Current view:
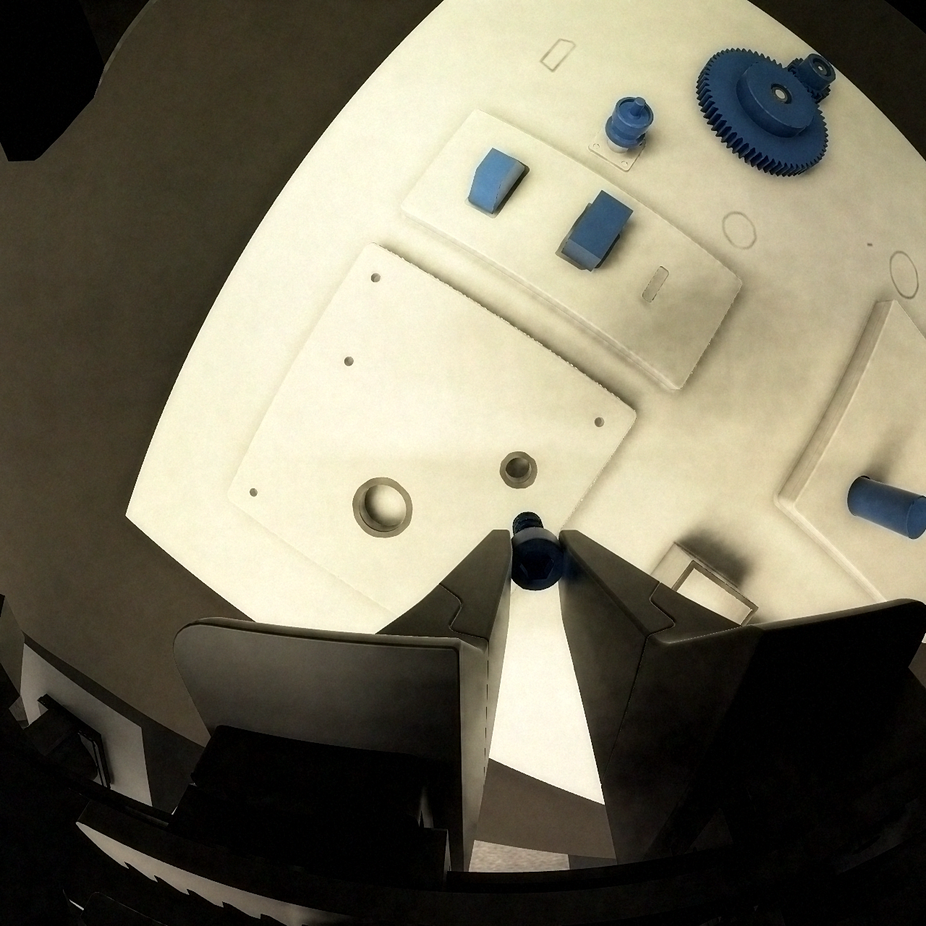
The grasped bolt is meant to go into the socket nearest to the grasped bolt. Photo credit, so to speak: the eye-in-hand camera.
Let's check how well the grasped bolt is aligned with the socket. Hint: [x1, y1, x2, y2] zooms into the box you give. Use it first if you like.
[440, 450, 590, 600]
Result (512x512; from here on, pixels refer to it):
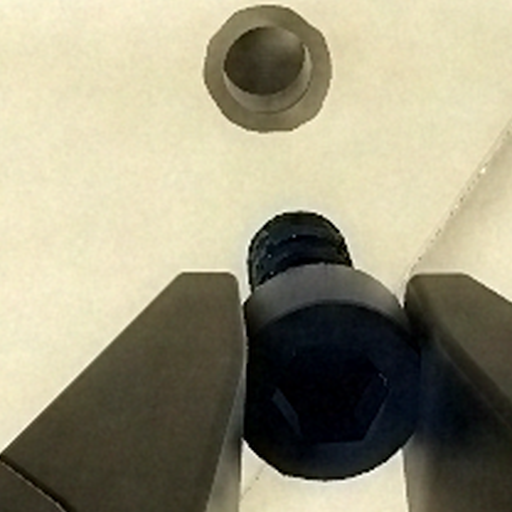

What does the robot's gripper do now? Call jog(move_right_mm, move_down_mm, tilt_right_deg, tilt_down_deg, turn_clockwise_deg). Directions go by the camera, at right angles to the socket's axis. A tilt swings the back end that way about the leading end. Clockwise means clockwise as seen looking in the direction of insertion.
jog(-0.9, -9.6, -1, -2, 0)
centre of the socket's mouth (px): (267, 70)
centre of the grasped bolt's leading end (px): (296, 257)
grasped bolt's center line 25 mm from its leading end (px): (325, 375)
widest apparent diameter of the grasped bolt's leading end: 102 px
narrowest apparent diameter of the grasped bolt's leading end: 96 px
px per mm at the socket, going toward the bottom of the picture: 10.0
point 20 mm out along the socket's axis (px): (280, 110)
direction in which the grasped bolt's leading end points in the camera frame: [0.05, -0.19, 0.98]

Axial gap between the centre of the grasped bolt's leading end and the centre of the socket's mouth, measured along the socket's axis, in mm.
Hard to tell when looking along the axis: probably 27 to 44 mm. A side view would help.
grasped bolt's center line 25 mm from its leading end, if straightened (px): (322, 365)
